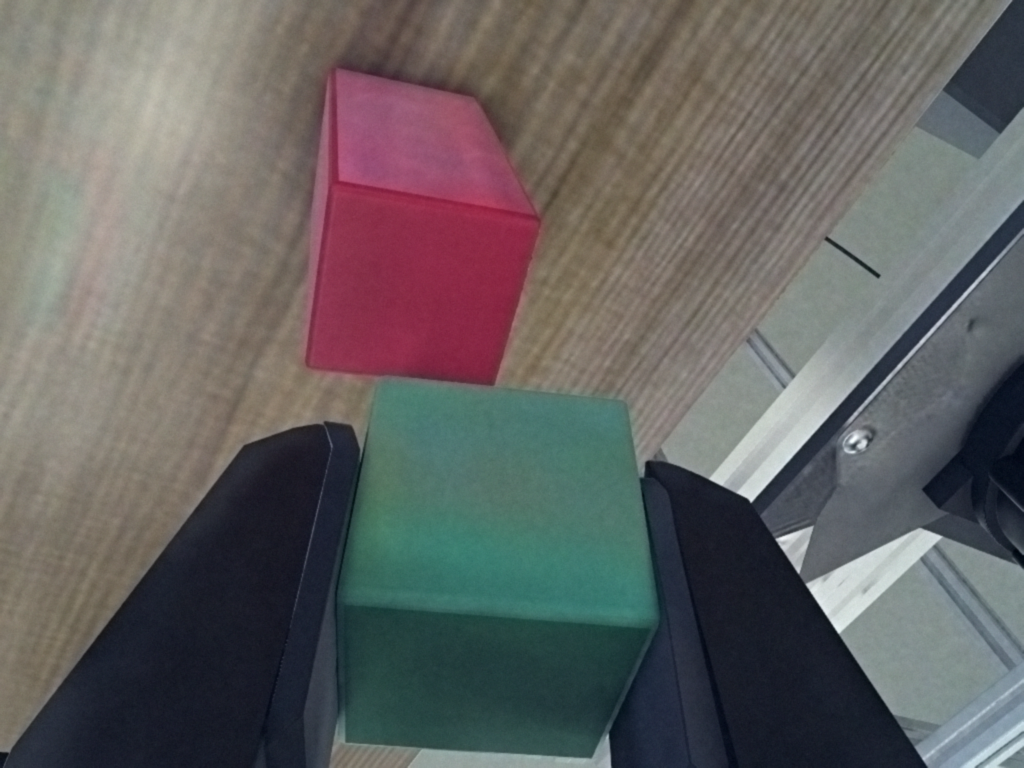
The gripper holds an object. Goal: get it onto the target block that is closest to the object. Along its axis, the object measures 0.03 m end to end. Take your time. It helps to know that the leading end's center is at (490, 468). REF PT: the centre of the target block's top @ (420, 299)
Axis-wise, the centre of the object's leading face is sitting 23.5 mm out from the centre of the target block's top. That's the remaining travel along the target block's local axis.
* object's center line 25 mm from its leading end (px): (484, 647)
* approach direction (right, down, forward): [-0.18, -0.57, 0.80]
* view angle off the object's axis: 47°
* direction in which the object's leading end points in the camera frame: [0.00, -0.66, 0.75]
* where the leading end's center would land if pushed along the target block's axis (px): (465, 367)

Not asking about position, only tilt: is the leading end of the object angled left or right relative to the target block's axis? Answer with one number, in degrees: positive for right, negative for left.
11

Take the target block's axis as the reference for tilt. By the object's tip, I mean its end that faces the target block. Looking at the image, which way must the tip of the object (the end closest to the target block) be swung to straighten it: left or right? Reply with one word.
left

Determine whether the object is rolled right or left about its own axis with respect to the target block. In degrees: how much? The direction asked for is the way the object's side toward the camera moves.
left, 7°

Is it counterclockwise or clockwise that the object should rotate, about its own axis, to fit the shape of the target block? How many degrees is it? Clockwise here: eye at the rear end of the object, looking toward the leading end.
clockwise, 7°

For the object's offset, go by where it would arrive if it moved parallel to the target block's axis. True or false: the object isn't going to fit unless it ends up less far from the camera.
True
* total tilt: 12°
